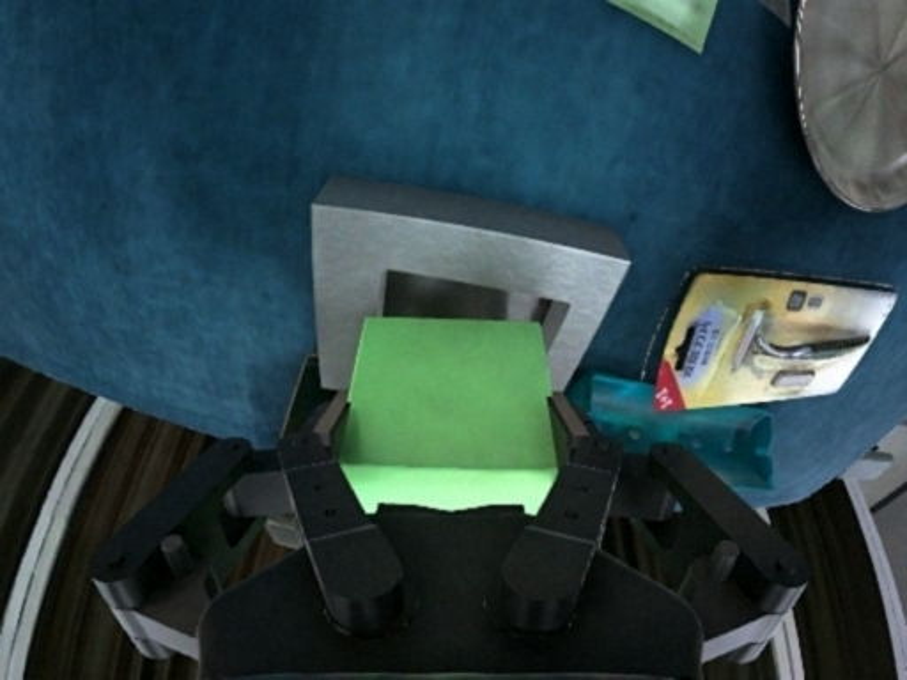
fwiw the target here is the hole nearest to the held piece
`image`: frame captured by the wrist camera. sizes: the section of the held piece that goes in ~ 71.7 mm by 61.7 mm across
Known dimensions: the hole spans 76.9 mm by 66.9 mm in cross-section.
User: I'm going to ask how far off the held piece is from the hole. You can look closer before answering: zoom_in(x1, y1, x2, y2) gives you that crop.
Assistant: zoom_in(270, 220, 680, 630)
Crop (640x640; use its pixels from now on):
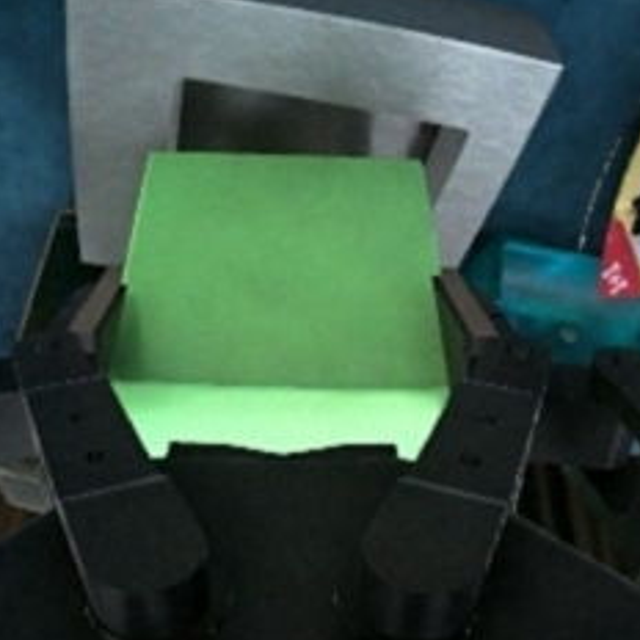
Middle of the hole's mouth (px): (301, 196)
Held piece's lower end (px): (282, 229)
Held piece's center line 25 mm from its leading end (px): (278, 301)
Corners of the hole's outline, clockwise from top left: (172, 75), (472, 127), (398, 284), (161, 250)
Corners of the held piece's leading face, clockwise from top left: (146, 147), (422, 157), (391, 294), (173, 284)
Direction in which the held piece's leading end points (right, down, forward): [0.04, -0.72, 0.70]
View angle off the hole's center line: 45°
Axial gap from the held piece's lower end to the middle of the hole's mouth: 3.5 mm
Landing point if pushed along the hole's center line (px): (283, 220)
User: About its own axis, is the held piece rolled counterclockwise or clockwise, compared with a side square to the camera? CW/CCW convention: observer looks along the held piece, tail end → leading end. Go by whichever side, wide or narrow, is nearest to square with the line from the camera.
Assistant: Counterclockwise
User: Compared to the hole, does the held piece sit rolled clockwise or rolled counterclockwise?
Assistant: Counterclockwise
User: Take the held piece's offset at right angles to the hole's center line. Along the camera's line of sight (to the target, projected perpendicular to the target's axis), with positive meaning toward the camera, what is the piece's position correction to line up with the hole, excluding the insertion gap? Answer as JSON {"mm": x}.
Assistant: {"mm": 10.4}
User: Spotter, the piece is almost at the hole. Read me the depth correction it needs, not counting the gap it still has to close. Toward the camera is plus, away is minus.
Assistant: +10.4 mm
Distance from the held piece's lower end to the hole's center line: 11.4 mm
